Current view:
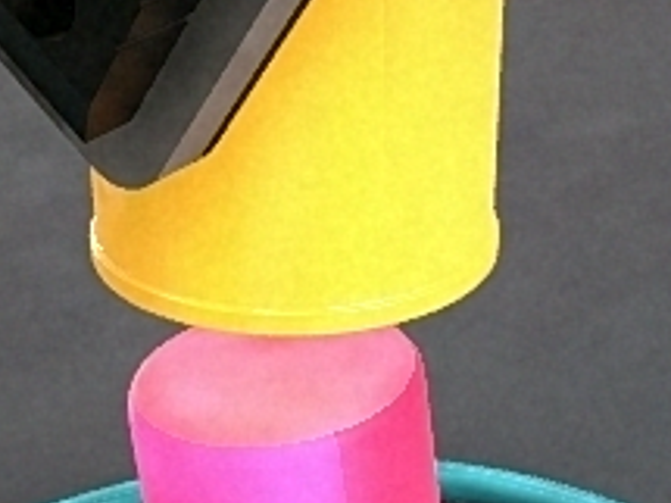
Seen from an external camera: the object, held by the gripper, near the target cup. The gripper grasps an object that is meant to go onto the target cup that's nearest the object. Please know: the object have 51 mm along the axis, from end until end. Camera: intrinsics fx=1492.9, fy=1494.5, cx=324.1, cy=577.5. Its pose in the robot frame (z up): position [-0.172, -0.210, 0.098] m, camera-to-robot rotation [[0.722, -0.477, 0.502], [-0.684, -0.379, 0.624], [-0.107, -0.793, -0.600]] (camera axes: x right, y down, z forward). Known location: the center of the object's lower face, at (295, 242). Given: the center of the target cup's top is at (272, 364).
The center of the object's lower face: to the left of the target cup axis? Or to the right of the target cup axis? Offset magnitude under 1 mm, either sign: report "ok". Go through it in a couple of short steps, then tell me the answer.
Bottom at (295, 242), target cup at (272, 364)
Gap along the axis ≈ 10.0 mm
Pushed straight on, it lands at (307, 339)
Its miss has a component of 38.5 px right
Scale that way ≈ 10.5 px/mm
Offset = 38.5 / 10.5 = 3.7 mm
Final answer: right

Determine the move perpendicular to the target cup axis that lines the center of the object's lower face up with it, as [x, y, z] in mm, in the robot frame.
[-5.4, -0.9, 0.0]

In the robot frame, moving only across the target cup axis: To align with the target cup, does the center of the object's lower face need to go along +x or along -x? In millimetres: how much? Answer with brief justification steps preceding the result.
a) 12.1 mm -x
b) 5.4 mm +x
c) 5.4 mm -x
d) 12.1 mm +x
Move right ≈ -3.7 mm, along [0.78, -0.62, 0.00]
Move to the far side ≈ -4.1 mm, along [0.62, 0.78, 0.00]
x: -3.7 × 0.78 + -4.1 × 0.62 = -5.4 mm
Final answer: c

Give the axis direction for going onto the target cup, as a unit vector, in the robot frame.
[0.00, 0.00, -1.00]

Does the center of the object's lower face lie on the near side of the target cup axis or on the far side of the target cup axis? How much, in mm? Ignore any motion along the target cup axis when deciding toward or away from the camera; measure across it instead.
far side, 4.1 mm

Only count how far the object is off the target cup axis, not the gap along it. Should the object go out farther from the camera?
No

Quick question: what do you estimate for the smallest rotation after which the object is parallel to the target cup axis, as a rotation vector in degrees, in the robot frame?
[-4, -4, 0]
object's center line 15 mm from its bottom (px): (292, 79)
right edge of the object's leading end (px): (494, 234)
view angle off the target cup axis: 61 deg
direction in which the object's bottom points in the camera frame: [0.01, 0.80, 0.60]
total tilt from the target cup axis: 6 deg
